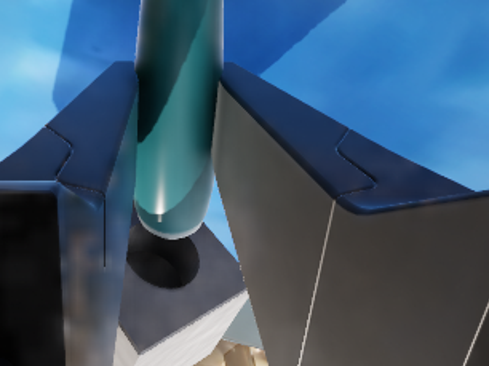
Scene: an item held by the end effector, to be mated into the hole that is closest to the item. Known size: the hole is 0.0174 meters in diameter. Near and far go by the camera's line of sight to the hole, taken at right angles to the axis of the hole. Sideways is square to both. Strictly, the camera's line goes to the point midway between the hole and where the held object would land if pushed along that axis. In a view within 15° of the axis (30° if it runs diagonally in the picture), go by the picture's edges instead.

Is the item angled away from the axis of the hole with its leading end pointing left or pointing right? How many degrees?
Right, 13.7°

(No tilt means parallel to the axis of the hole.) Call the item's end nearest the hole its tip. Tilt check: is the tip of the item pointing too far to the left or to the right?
right

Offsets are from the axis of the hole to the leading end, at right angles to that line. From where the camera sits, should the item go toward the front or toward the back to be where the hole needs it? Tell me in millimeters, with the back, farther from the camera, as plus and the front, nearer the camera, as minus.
+1.0 mm

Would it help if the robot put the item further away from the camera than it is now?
Yes
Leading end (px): (170, 218)
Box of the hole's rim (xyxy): [123, 220, 199, 288]
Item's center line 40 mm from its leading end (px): (178, 61)
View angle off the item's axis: 40.7°
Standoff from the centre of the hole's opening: 12.5 mm
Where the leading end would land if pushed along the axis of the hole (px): (154, 253)
